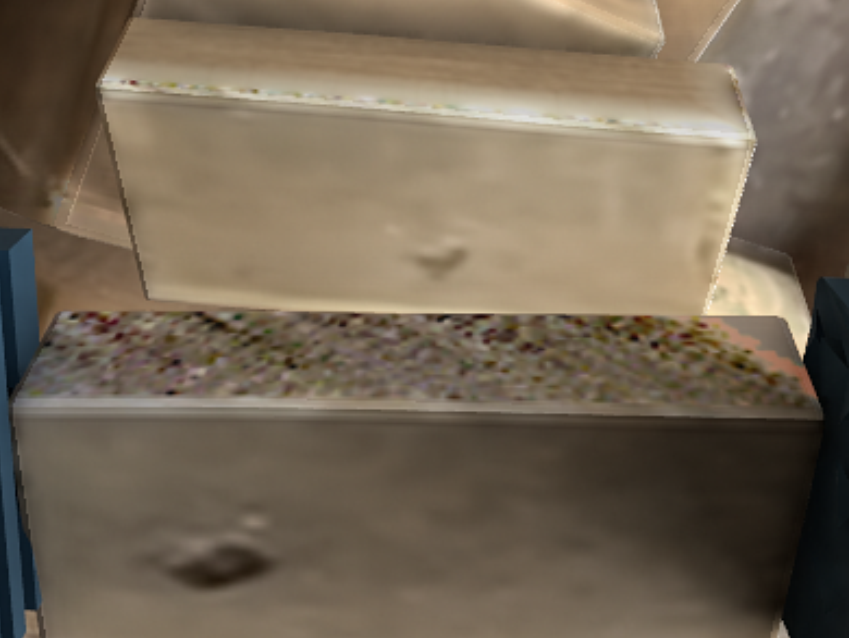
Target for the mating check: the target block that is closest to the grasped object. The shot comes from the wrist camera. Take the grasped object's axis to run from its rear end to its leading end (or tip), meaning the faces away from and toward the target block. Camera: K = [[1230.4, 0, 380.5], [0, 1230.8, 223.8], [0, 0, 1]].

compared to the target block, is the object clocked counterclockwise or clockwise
counterclockwise

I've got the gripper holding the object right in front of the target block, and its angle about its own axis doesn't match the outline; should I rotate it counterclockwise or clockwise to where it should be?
Rotate it 3° clockwise.

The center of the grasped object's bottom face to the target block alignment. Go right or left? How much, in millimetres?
0.2 mm left

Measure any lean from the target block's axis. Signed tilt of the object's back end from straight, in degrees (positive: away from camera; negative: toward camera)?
-6°

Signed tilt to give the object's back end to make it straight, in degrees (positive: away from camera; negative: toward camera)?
+6°

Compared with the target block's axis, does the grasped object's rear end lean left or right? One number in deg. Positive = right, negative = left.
-1

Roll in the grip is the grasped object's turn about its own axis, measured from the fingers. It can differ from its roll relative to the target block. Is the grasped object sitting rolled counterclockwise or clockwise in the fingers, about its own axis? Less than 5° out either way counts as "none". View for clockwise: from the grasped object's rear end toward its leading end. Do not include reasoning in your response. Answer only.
none

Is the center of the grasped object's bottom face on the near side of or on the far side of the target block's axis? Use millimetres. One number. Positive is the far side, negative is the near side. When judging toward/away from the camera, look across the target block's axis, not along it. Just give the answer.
-0.6
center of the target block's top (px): [416, 222]
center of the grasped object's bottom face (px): [404, 447]
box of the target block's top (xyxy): [95, 86, 763, 344]
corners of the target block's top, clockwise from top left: [95, 86], [763, 125], [707, 344], [123, 306]
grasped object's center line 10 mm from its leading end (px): [395, 556]
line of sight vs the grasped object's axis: 41°
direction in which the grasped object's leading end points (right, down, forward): [0.07, -0.51, 0.86]
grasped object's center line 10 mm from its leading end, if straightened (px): [396, 568]
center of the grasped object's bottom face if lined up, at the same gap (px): [400, 452]
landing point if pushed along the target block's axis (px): [419, 217]
